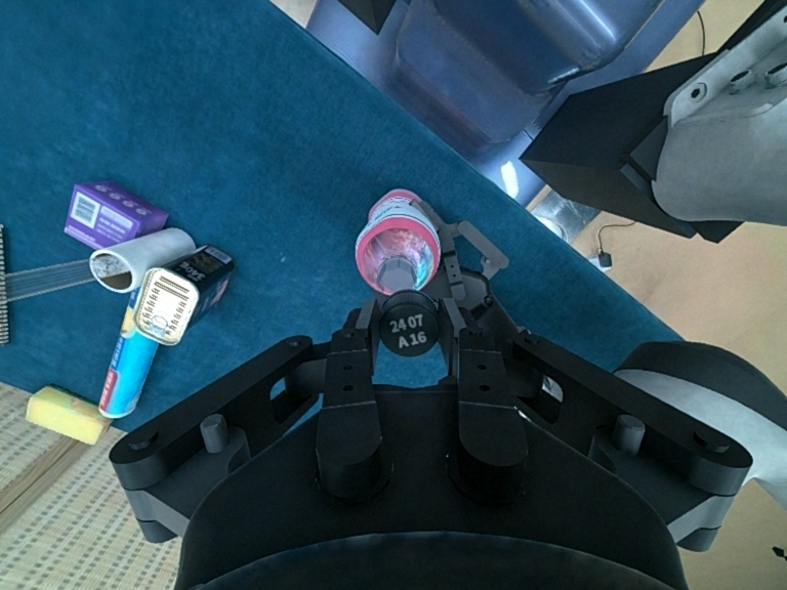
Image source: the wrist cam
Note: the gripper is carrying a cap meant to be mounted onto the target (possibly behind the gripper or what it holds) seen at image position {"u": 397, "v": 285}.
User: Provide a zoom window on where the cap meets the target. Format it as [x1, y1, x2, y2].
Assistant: [350, 230, 490, 370]
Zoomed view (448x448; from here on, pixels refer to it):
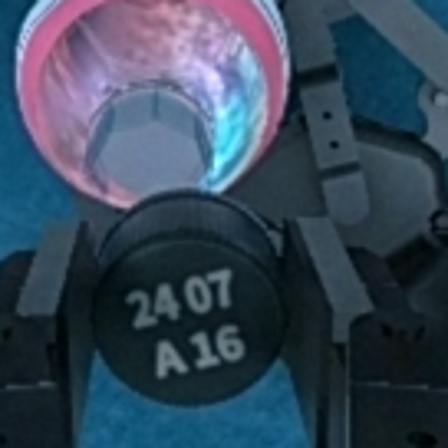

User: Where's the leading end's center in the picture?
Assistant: (187, 274)

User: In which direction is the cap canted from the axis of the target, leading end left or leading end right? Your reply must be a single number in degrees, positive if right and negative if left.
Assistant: 0.5

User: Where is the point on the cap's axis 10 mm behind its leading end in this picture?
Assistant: (188, 300)

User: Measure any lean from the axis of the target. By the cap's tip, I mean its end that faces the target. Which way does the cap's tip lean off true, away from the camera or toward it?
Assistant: Away

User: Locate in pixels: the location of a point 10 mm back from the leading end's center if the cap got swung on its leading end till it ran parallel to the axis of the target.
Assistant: (188, 306)

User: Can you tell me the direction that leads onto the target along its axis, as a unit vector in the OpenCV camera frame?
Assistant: [0.02, -0.45, 0.89]

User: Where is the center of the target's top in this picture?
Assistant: (149, 176)

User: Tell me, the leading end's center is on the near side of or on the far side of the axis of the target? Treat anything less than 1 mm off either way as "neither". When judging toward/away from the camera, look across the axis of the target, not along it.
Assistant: far side

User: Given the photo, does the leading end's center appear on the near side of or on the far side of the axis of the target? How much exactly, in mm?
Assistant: 4 mm to the far side

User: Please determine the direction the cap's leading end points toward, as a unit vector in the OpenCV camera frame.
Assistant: [0.03, -0.34, 0.94]

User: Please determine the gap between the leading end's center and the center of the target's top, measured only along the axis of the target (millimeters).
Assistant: 30

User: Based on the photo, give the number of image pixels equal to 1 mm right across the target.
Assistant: 5.2

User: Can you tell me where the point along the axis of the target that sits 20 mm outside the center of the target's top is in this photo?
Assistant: (148, 224)

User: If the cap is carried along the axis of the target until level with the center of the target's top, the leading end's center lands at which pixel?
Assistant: (182, 196)

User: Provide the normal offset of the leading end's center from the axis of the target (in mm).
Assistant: 8
